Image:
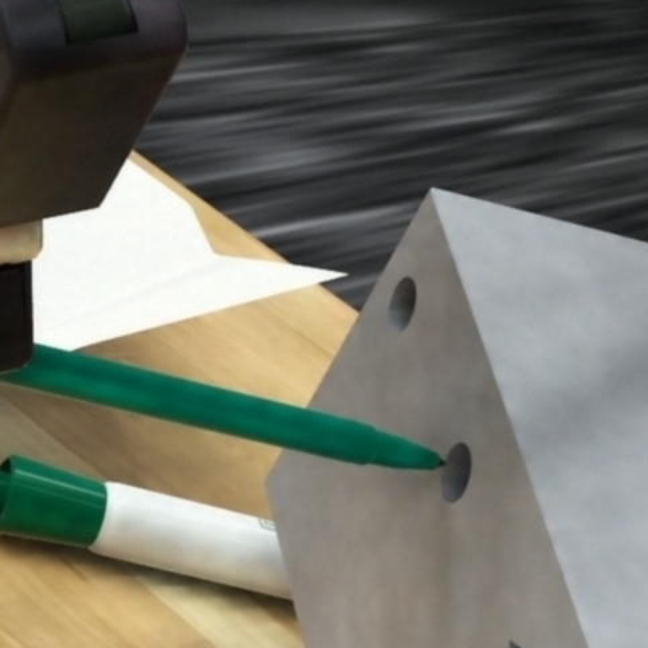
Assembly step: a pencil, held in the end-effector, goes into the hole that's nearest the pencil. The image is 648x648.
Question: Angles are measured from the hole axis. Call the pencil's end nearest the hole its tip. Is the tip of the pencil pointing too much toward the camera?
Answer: No
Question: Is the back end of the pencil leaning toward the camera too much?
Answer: Yes
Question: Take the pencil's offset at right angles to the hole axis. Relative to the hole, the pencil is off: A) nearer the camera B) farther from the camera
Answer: B
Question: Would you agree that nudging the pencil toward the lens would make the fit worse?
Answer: No
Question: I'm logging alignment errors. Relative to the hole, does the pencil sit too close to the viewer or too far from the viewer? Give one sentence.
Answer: It sits too far from the viewer.
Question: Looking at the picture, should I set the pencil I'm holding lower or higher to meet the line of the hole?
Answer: lower
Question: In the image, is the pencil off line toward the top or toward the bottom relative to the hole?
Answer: Toward the top
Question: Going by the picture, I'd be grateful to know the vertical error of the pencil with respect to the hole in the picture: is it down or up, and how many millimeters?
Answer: Up, 1.3 mm
